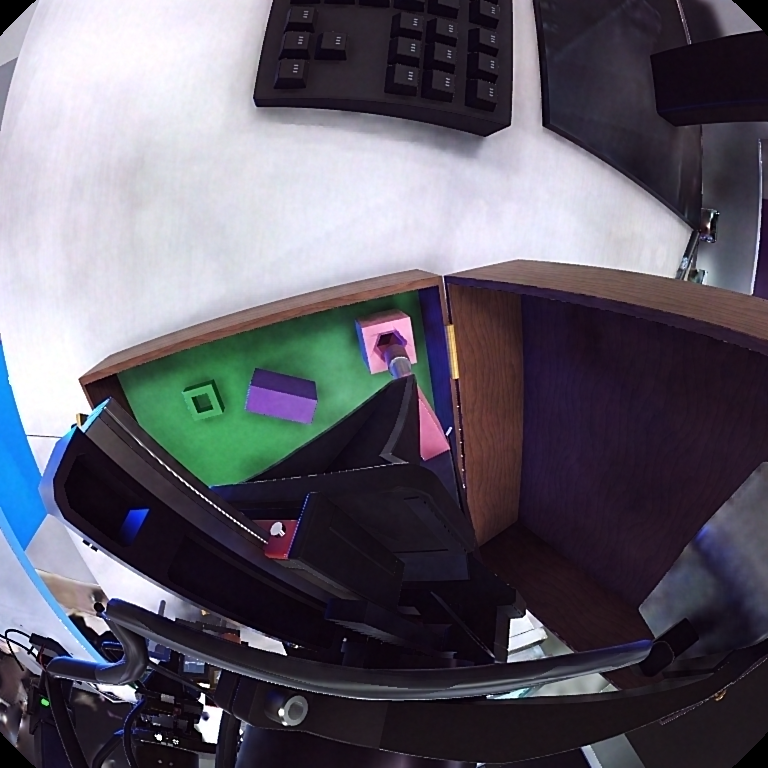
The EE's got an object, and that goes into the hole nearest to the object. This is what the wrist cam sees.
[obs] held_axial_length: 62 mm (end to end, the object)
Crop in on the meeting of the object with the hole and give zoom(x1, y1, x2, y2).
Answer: zoom(340, 300, 440, 400)
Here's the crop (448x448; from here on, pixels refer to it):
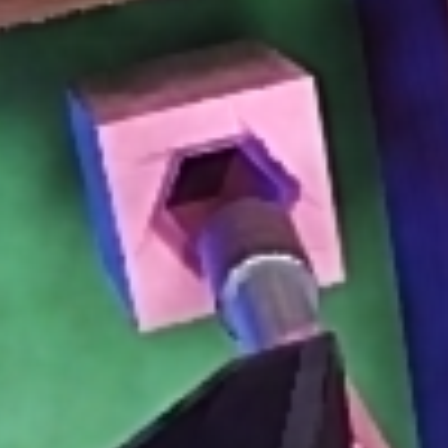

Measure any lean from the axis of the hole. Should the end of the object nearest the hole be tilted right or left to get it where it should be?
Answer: left

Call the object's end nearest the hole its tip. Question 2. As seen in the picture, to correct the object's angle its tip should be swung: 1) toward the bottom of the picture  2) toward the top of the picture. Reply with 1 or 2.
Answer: 1

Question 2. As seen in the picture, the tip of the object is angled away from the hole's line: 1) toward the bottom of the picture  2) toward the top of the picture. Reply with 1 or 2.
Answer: 2

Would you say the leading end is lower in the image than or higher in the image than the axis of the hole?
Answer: lower

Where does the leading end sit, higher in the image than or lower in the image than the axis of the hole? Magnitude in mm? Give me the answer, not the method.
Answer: 3 mm lower

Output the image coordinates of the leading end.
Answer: (248, 241)

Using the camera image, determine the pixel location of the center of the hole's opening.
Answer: (224, 206)

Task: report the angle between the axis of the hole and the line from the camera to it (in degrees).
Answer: 22

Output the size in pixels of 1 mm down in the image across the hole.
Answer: 8.2

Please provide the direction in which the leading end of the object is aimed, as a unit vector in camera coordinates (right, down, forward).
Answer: [-0.14, -0.54, 0.83]

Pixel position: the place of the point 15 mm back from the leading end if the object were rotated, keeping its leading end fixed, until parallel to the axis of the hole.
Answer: (283, 284)

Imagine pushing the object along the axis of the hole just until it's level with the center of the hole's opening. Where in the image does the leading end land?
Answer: (236, 227)
